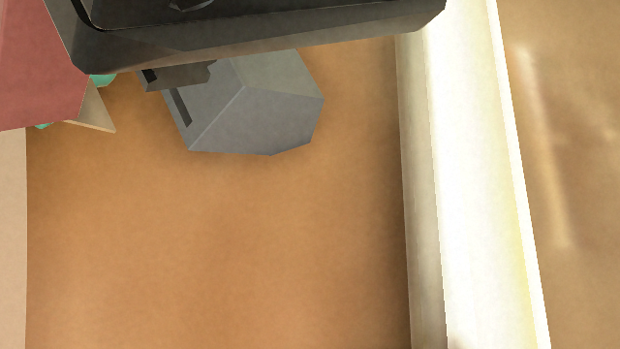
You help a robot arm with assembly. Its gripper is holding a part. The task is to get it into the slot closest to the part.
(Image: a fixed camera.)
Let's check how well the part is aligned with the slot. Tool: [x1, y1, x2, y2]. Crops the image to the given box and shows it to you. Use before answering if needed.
[80, 40, 230, 190]
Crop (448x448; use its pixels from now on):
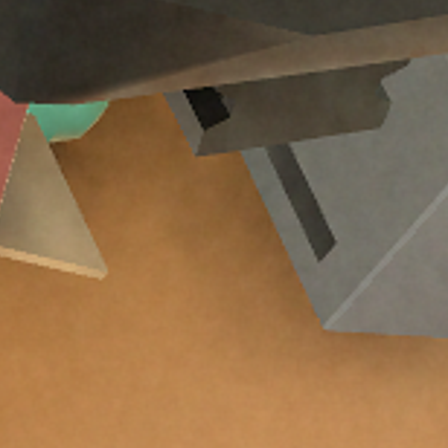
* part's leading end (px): (67, 195)
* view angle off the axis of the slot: 52°
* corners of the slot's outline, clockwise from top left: (260, 83), (336, 242), (319, 263), (243, 104)
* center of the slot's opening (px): (289, 171)
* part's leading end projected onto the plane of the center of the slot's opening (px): (272, 218)

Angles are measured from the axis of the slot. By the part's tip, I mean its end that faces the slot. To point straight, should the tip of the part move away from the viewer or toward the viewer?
toward

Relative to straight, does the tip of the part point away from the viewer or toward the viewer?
away
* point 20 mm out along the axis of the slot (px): (110, 148)
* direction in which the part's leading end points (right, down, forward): [0.47, 0.11, 0.88]

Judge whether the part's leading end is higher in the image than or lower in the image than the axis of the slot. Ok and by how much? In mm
lower, 4.6 mm

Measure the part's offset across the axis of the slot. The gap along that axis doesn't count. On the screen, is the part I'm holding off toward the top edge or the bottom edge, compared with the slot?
bottom

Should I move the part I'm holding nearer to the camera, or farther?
I should move it nearer.

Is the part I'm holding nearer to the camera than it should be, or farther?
It's farther than it should be.
